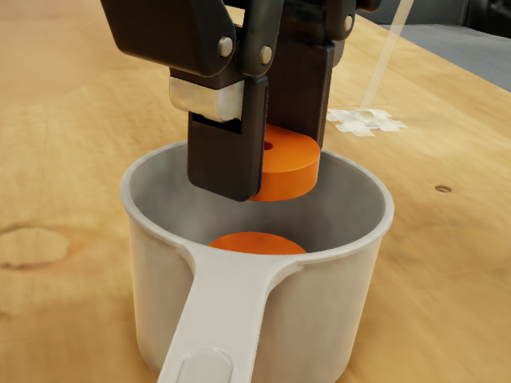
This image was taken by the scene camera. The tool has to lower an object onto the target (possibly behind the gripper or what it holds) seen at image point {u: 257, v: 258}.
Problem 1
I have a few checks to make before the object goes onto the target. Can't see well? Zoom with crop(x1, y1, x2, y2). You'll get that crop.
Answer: crop(130, 90, 360, 320)
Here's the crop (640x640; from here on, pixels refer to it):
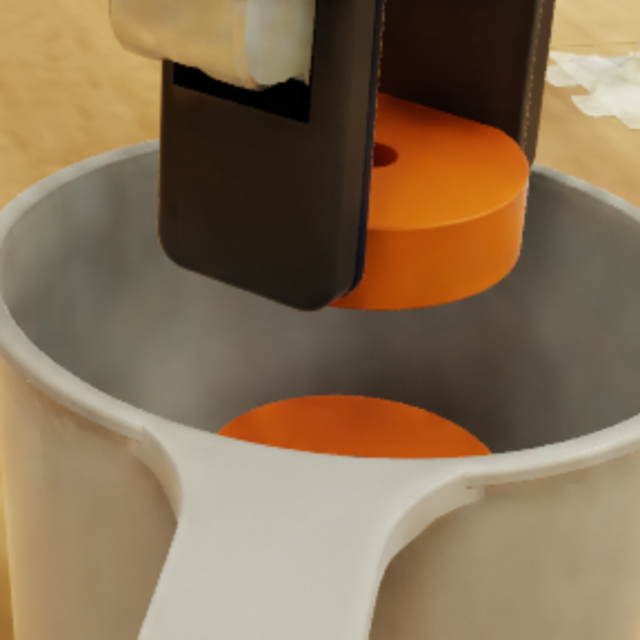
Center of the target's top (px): x=354, y=469
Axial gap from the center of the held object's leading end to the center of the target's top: 31 mm
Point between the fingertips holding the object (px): x=353, y=219
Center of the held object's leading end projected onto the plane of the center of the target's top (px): x=339, y=464

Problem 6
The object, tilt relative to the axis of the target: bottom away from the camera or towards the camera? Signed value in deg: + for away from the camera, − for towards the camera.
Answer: 2

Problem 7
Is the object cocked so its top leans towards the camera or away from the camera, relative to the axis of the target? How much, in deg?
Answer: Towards, 2°
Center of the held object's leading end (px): x=360, y=233

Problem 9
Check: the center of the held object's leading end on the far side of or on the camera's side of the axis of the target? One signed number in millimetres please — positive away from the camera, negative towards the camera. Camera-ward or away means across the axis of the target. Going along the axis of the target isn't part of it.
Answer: 1
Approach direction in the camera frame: [-0.08, 0.89, 0.44]
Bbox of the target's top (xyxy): [201, 393, 506, 557]
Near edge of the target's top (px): x=347, y=556
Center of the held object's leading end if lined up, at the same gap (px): x=376, y=238
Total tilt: 2°
